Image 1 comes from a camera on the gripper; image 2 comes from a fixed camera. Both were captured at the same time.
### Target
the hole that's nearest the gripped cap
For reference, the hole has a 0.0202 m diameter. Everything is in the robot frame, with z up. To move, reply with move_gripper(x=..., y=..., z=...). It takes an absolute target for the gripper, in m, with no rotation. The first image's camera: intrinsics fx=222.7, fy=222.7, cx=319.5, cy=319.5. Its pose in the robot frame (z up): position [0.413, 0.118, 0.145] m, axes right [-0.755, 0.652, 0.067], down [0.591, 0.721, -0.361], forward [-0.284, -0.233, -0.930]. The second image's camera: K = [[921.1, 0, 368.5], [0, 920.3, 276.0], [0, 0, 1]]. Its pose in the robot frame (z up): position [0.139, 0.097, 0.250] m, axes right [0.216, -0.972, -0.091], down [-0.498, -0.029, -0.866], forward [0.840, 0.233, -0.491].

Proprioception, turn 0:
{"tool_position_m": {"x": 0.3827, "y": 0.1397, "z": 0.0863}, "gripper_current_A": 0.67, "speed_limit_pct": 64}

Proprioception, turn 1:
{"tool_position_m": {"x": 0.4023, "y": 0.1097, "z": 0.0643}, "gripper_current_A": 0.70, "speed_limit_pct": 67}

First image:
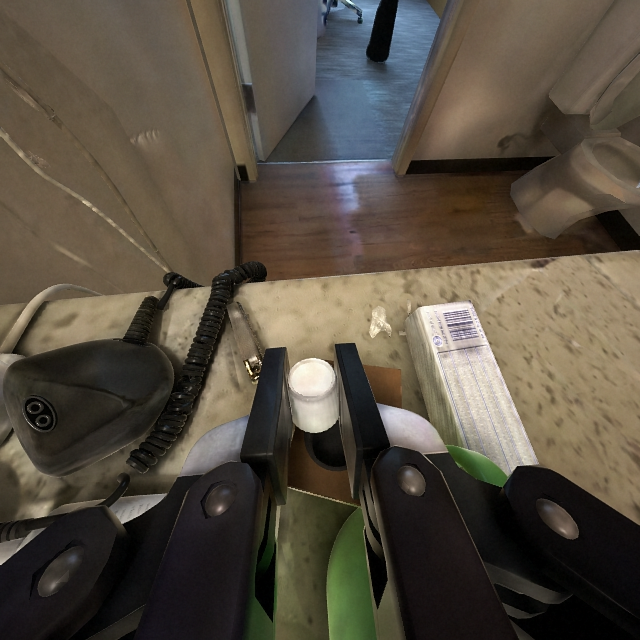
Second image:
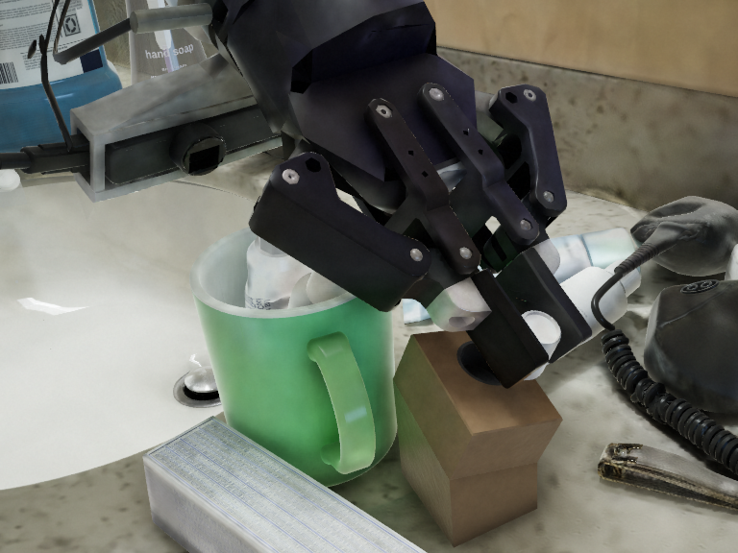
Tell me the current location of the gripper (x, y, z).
{"x": 0.4023, "y": 0.1097, "z": 0.0643}

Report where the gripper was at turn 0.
{"x": 0.3827, "y": 0.1397, "z": 0.0863}

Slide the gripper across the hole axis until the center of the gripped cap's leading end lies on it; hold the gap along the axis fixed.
move_gripper(x=0.4018, y=0.1190, z=0.0680)
